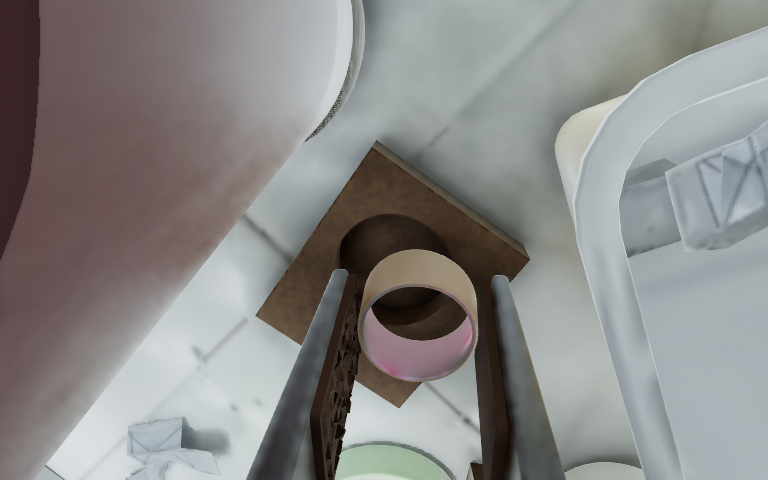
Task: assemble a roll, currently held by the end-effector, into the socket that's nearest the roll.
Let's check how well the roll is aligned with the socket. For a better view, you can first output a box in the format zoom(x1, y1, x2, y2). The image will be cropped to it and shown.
zoom(270, 120, 620, 470)
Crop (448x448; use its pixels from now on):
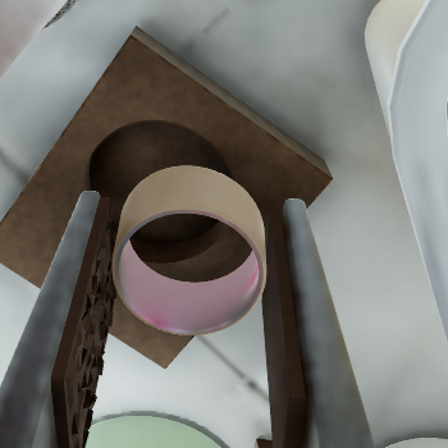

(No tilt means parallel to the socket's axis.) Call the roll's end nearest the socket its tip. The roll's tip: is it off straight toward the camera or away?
Toward, by 7°.

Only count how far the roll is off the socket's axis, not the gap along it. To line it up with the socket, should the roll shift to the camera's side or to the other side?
the camera's side

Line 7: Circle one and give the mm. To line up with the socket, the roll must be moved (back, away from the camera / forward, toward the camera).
Forward, toward the camera, 1 mm

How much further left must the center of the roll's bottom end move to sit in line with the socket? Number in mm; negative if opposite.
8

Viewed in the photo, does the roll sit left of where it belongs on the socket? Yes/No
No

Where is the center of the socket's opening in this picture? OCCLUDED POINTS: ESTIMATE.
[158, 193]

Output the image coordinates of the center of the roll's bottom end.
[192, 228]

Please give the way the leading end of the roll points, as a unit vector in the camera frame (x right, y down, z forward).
[0.09, -0.44, 0.89]

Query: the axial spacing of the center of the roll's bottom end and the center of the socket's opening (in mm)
14

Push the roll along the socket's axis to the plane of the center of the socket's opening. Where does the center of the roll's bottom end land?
[193, 203]
